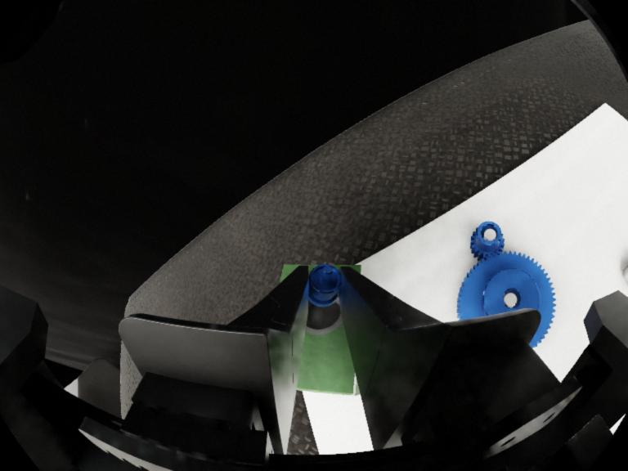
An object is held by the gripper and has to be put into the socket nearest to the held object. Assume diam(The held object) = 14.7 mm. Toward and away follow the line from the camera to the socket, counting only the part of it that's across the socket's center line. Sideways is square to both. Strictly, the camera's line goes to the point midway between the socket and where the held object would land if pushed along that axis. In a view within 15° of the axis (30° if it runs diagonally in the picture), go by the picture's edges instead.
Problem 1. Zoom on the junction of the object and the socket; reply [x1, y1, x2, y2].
[270, 260, 370, 360]
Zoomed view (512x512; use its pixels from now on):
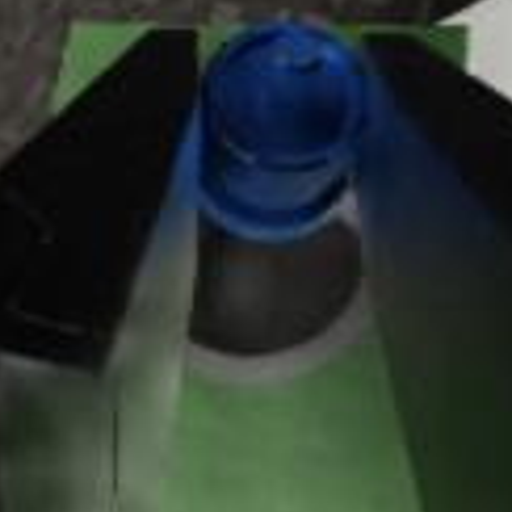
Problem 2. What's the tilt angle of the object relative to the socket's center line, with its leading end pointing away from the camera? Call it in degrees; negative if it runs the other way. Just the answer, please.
8
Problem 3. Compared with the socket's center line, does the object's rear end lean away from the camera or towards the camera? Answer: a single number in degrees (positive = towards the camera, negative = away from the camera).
8
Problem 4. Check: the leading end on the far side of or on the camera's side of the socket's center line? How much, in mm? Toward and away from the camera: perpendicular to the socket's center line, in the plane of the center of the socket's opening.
5 mm to the far side
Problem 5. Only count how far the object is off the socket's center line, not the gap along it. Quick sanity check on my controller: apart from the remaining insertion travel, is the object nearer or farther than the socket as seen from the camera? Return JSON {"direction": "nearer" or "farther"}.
{"direction": "farther"}
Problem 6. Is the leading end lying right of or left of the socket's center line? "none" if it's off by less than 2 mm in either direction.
Right
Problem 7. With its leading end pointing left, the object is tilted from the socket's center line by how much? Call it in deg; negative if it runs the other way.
14
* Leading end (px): (268,166)
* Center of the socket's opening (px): (255,249)
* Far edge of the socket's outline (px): (215,158)
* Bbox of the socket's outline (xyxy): [145, 148, 367, 356]
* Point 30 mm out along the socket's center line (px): (181,99)
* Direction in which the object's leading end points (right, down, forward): [-0.07, 0.59, 0.81]
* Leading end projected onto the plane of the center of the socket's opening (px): (278,191)
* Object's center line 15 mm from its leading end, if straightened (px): (236,88)
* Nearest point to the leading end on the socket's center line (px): (244,227)
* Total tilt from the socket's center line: 15°
